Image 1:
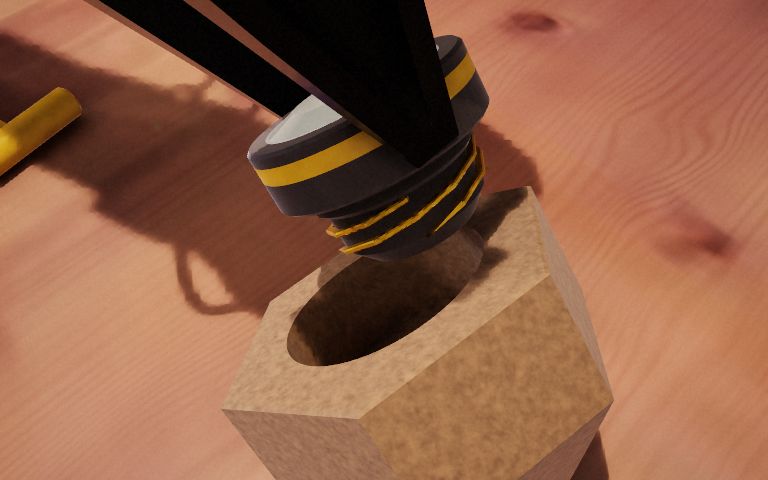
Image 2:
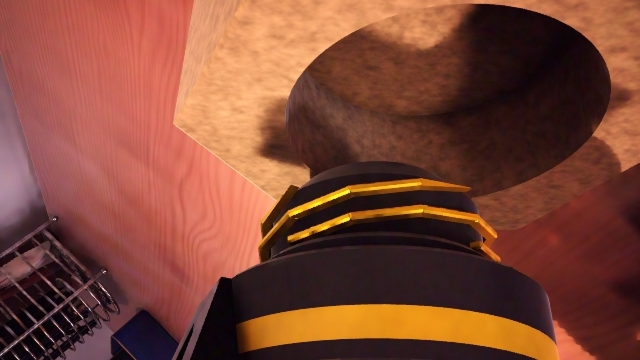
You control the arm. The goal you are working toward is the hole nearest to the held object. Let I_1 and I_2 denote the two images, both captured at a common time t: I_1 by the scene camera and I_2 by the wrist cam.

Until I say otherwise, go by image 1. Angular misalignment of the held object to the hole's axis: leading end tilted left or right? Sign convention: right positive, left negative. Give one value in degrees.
-1

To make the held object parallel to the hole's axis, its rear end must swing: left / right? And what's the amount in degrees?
1 deg left

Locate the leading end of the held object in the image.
(423, 227)

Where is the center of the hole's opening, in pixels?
(382, 289)

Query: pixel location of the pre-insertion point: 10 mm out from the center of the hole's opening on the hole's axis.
(361, 255)

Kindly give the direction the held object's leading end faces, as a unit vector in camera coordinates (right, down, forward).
[0.46, 0.82, 0.35]

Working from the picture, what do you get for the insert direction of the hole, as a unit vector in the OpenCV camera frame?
[0.48, 0.81, 0.34]

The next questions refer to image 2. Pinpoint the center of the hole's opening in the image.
(441, 124)

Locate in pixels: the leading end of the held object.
(374, 202)

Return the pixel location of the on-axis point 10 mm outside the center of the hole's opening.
(447, 174)

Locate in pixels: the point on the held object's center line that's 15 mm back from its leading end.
(376, 282)

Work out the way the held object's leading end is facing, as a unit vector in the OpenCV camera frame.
[0.03, -0.86, 0.51]

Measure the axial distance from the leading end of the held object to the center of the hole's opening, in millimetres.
9

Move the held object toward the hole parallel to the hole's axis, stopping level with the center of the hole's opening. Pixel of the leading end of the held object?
(372, 161)

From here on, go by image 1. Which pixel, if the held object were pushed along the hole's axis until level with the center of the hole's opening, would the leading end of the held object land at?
(439, 256)

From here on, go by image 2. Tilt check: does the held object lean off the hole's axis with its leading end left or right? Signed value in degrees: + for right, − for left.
+1
